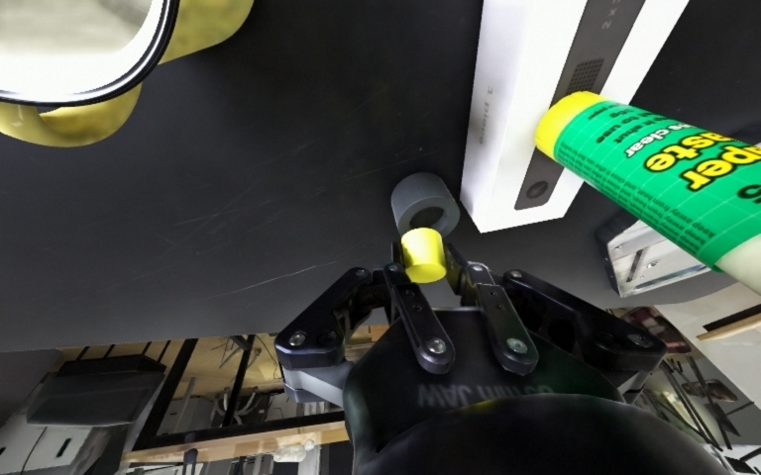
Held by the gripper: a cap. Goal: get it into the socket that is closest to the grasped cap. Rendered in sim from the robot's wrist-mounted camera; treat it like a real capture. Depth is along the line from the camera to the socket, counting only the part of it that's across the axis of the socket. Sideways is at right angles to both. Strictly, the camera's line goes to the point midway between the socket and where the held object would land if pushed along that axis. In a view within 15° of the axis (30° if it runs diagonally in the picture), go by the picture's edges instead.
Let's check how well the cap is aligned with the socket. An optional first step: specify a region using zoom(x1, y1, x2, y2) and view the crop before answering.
zoom(360, 190, 460, 290)
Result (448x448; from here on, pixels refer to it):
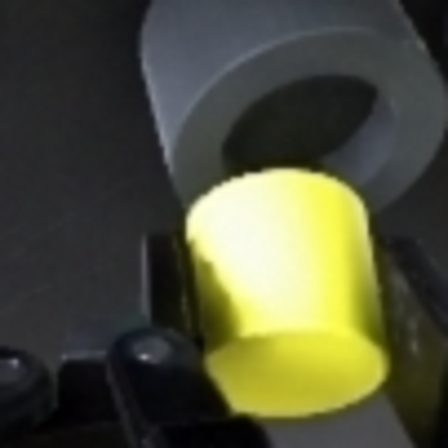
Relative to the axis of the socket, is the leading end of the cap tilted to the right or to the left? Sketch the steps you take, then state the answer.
Leading end at (274, 225)
20 mm back along its center line: (286, 326)
If it were straight, that would be at (305, 315)
The difference has a component of 22.6 px to the left
At about 6.35 px/mm, that's 22.6 / 6.35 = 3.6 mm
Its tail end leans asin(3.6 / 20) = 10° that way, so its leading end points to the right
So: Right
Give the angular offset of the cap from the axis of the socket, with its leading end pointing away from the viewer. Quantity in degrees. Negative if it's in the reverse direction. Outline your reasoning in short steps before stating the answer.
Leading end at (274, 225)
20 mm back along its center line: (286, 326)
If it were straight, that would be at (305, 315)
The difference has a component of 5.7 px away from the viewer
At about 3.71 px/mm, that's 5.7 / 3.71 = 1.5 mm
Its tail end leans asin(1.5 / 20) = 4° that way, so its leading end points toward the viewer
So: -4
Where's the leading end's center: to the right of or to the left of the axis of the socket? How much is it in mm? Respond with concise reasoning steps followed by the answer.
Leading end at (274, 225), socket at (309, 147)
Gap along the axis ≈ 10.6 mm
Pushed straight in, it lands at (260, 183)
Its miss has a component of 58.8 px to the left
Scale that way ≈ 5.75 px/mm
Offset = 58.8 / 5.75 = 10.2 mm
So: Left, 10.2 mm
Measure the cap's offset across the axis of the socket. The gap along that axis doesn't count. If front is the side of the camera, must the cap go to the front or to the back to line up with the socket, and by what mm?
To the front, 4.2 mm.
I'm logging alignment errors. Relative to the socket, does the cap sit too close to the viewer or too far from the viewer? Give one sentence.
It sits too far from the viewer.
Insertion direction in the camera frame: [-0.12, -0.71, 0.70]
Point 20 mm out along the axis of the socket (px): (343, 229)
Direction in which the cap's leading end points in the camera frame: [0.02, -0.80, 0.60]
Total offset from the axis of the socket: 11.1 mm
